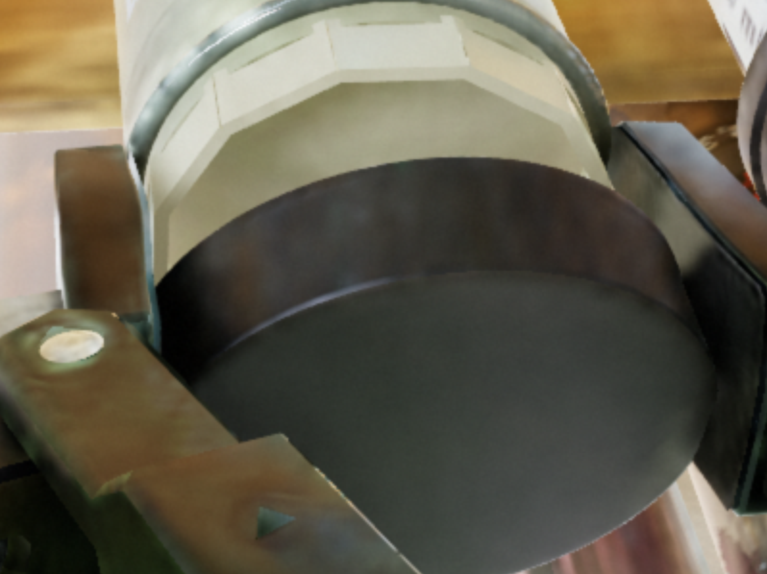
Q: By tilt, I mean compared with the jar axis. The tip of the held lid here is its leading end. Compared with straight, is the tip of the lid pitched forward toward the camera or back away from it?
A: The tip is pitched forward toward the camera.

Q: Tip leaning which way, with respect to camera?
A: Toward the camera.

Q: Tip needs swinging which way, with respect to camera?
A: Away from the camera.

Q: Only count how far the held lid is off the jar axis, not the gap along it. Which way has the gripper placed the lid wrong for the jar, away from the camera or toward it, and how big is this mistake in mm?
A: Away from the camera, 3 mm.
